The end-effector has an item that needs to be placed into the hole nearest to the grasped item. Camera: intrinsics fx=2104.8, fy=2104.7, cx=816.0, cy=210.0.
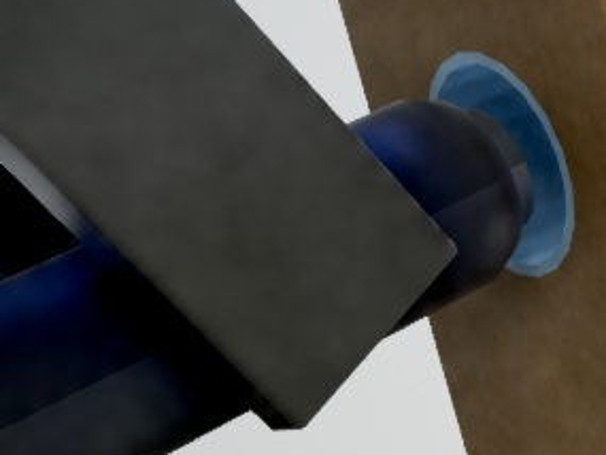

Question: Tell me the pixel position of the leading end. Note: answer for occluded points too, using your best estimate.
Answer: (492, 168)
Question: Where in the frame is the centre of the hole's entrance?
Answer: (498, 165)
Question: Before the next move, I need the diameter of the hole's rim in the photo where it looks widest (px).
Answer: 212
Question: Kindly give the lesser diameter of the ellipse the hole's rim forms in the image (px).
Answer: 109
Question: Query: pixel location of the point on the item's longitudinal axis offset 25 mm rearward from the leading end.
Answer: (295, 265)
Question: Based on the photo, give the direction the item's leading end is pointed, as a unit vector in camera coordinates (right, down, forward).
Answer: [0.70, -0.40, 0.60]
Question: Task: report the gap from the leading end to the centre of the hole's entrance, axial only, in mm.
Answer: 0.5
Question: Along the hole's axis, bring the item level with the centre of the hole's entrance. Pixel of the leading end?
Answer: (496, 166)
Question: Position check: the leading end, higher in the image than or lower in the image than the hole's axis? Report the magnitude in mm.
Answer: 0.0 mm
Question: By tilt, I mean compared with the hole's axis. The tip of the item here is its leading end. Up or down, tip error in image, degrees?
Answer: Up 4°
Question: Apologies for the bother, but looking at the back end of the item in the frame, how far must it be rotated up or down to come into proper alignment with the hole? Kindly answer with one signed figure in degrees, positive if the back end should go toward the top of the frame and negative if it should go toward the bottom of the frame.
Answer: +4°
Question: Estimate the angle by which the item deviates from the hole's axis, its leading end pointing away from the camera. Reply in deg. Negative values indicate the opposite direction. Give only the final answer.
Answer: -1
